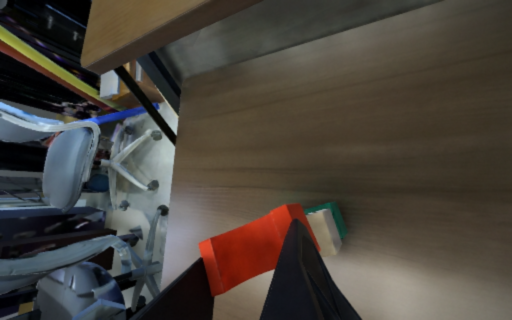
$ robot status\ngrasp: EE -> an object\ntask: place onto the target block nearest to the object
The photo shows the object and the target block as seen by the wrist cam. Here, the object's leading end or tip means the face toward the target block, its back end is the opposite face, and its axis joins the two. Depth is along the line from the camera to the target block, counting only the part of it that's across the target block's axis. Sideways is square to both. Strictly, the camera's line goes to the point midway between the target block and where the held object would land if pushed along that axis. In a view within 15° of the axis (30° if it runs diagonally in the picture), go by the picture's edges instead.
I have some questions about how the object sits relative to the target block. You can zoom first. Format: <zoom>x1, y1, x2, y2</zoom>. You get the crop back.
<zoom>190, 140, 370, 320</zoom>
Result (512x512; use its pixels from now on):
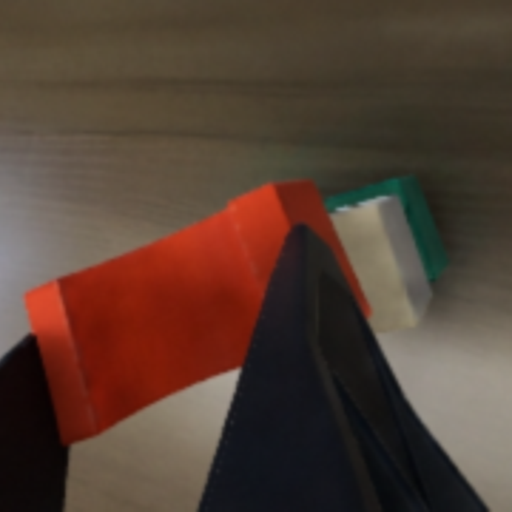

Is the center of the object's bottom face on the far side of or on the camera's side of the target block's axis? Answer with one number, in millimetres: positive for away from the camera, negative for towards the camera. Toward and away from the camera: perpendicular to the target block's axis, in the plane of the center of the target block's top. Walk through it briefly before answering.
Leading end at [221, 289], target block at [280, 287]
Gap along the axis ≈ 25.9 mm
Pushed straight on, it lands at [265, 270]
Its miss has a component of 6.3 px away from the camera
Scale that way ≈ 3.48 px/mm
Offset = 6.3 / 3.48 = 1.8 mm
Final answer: 1.8

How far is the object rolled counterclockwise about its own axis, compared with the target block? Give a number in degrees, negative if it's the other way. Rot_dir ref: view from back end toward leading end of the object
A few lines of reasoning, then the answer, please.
Across its leading end, its midline runs from [198, 226] to [246, 357]
Matched to the target block, that would run from [205, 223] to [238, 359]
So it's rolled about 7° counterclockwise
Final answer: 7

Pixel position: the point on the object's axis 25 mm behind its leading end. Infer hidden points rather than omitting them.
[169, 312]

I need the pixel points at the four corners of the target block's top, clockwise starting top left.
[170, 254], [376, 200], [420, 329], [195, 364]

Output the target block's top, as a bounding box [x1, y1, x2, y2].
[170, 200, 420, 364]

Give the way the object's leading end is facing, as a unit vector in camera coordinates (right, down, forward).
[0.44, 0.17, 0.88]

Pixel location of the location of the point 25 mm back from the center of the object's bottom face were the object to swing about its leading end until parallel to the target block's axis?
[161, 315]
